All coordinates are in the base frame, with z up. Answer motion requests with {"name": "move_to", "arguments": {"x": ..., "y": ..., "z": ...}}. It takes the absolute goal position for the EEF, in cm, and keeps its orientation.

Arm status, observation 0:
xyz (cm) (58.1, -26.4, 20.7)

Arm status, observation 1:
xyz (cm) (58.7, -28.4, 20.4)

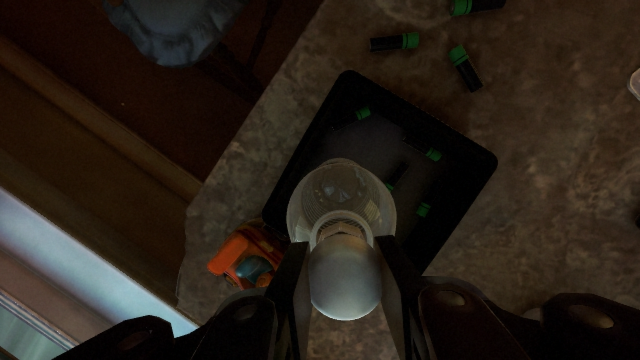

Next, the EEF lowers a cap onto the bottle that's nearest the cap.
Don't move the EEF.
{"name": "move_to", "arguments": {"x": 58.7, "y": -28.4, "z": 20.4}}
